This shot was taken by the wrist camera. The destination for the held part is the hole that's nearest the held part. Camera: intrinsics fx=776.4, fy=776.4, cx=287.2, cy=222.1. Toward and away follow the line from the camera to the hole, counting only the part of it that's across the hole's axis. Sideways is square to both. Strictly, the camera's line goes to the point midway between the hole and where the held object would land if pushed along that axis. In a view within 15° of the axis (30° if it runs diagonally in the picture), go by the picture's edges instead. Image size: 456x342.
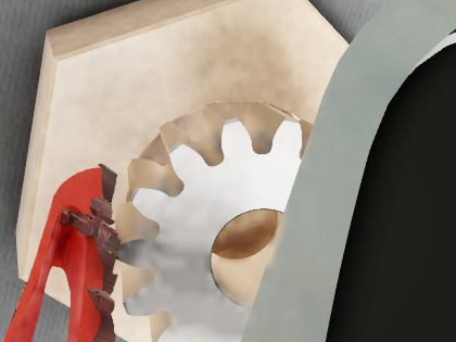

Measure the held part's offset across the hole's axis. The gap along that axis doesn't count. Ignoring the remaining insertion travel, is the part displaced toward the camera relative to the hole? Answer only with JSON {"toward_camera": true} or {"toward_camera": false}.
{"toward_camera": true}
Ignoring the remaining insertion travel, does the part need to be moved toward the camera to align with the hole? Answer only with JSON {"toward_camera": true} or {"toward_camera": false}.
{"toward_camera": false}
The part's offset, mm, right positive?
-1 mm
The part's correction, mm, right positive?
1 mm
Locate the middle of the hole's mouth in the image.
(231, 198)
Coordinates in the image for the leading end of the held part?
(236, 218)
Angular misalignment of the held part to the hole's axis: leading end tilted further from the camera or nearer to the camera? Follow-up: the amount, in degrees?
further, 15°
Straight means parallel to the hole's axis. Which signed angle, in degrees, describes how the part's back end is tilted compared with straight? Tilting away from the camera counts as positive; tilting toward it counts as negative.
-15°
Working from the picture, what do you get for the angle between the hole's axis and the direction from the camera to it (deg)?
30°
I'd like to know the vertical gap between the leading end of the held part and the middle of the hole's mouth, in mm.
20 mm
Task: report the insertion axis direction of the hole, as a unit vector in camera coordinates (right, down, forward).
[-0.32, -0.45, 0.83]
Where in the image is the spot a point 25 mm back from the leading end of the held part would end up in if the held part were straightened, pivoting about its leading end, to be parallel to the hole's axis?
(280, 291)
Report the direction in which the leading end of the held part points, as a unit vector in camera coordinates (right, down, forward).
[-0.21, -0.24, 0.95]
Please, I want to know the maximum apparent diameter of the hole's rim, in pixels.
208 px
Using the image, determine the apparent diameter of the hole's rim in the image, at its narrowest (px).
180 px
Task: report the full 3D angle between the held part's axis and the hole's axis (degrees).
15°
